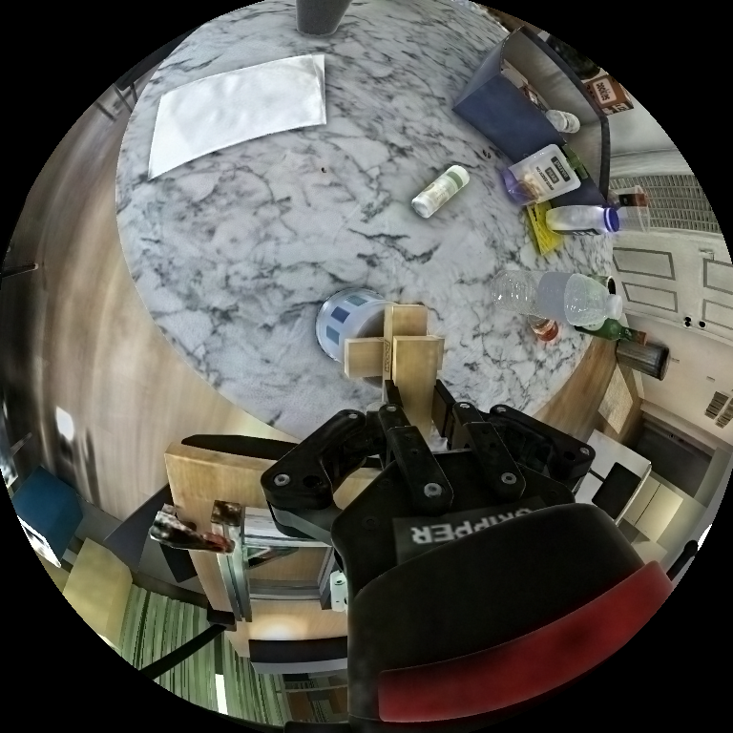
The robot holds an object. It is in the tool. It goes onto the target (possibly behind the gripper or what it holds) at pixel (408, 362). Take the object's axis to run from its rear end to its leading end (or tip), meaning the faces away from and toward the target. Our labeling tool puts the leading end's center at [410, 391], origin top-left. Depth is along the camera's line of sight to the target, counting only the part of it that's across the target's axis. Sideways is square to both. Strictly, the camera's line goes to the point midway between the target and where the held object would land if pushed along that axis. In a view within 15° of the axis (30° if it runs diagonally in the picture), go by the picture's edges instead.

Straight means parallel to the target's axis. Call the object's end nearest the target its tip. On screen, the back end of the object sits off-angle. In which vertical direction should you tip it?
Up
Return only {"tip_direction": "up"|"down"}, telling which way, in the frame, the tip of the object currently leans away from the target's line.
{"tip_direction": "up"}
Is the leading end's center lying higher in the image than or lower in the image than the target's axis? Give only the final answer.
Lower
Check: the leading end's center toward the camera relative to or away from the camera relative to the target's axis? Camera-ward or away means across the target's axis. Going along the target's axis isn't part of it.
Away
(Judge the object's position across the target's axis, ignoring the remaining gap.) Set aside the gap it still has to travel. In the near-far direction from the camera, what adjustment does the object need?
Move it nearer the camera.
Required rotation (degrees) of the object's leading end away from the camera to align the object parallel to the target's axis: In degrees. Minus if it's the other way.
-12
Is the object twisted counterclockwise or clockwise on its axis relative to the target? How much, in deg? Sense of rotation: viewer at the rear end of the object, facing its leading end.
0°
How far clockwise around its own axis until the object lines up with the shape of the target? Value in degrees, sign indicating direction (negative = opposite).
0
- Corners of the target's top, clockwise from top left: [392, 305], [428, 306], [420, 410], [387, 415]
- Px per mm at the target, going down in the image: 1.5
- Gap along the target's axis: 6.9 mm
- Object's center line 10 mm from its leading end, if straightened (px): [417, 397]
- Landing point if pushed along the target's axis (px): [406, 387]
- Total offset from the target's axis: 17.8 mm
